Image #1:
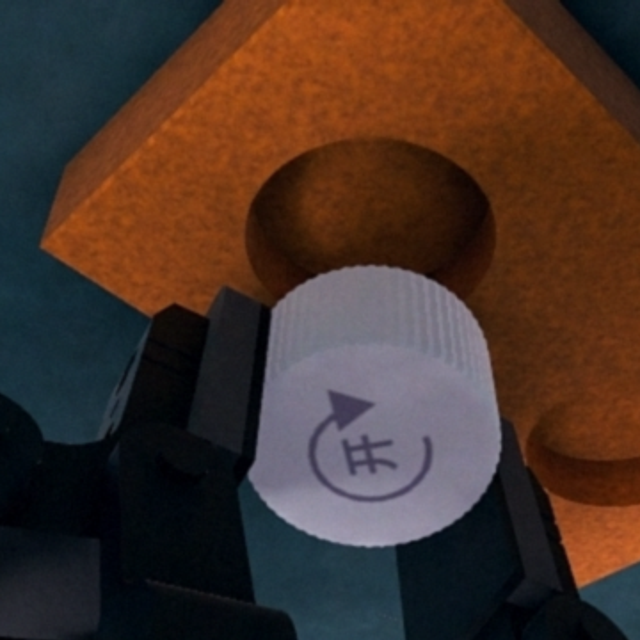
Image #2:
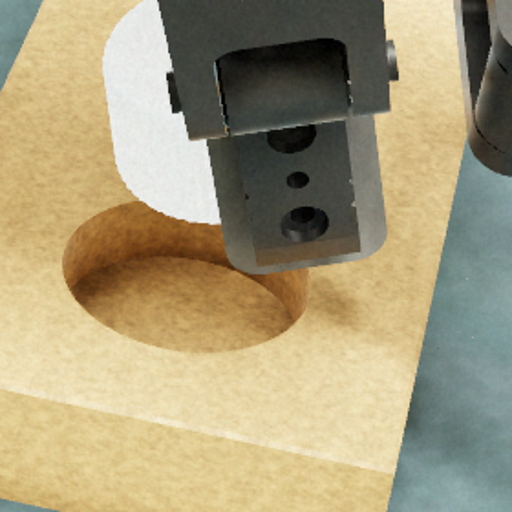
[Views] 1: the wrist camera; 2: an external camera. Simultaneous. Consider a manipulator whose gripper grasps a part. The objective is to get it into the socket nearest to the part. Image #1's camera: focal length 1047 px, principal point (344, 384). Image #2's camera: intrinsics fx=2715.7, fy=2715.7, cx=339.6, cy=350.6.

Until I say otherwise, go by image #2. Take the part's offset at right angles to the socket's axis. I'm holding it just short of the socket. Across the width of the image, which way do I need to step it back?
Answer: To the left.

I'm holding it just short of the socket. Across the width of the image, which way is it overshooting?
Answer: To the right.

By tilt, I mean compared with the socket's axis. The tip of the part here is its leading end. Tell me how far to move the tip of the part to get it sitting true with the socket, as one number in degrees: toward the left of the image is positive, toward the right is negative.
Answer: 11°

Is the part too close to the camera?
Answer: No.

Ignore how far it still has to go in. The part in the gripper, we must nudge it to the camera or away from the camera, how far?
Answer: To the camera, 2.6 mm.

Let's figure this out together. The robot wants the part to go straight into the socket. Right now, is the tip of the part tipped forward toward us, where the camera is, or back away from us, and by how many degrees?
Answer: Back away from us, 9 degrees.
